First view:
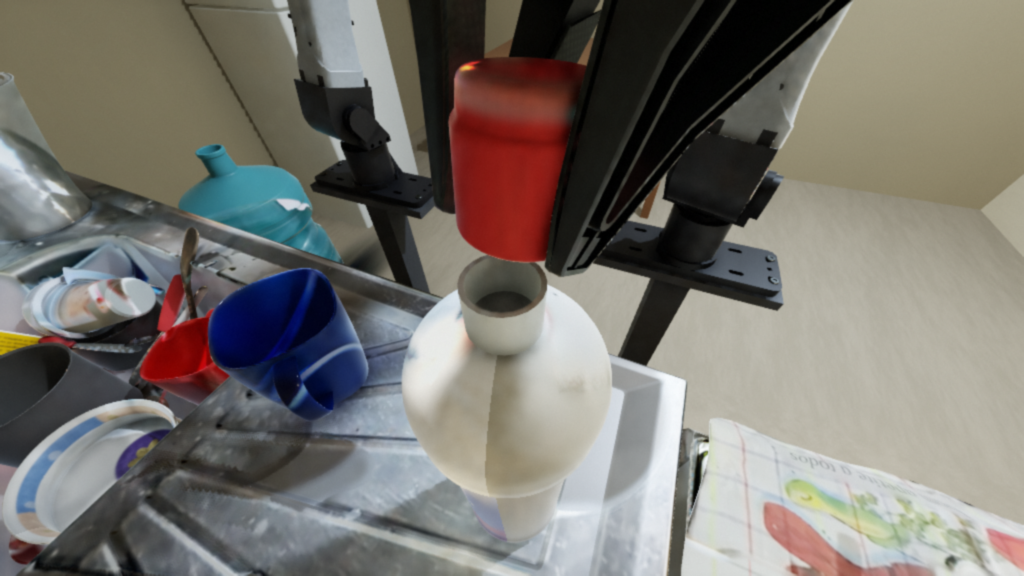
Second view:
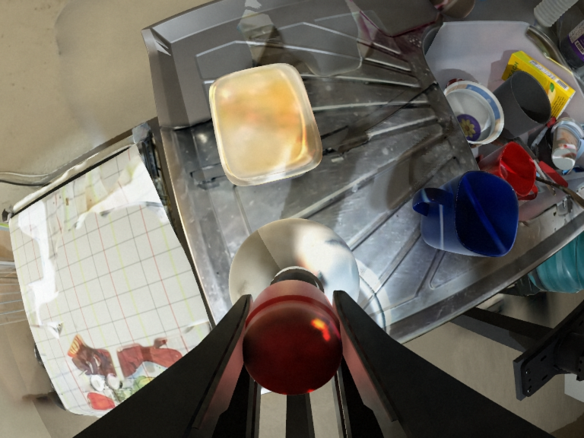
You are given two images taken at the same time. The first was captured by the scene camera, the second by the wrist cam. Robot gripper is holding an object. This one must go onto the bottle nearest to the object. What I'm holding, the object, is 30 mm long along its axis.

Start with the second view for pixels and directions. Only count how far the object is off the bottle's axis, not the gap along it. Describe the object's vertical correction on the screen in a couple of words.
Move it up
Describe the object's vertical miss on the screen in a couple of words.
Too far down
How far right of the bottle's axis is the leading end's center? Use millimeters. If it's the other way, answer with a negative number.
-1.6
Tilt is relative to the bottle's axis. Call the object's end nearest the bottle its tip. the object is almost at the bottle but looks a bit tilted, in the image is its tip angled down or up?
its tip is angled up.
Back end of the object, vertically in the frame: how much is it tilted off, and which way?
5.6°, down
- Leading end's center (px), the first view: (521, 226)
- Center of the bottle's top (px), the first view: (502, 282)
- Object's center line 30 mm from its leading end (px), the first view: (534, 64)
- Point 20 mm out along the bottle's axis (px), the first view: (498, 214)
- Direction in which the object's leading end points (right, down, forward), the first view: [-0.05, 0.73, 0.69]
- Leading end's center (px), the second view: (292, 318)
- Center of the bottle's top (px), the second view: (295, 297)
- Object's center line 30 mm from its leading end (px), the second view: (292, 357)
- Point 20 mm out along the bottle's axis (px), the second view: (297, 306)
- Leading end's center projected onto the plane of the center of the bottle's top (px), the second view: (291, 309)
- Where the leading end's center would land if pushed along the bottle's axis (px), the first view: (521, 274)
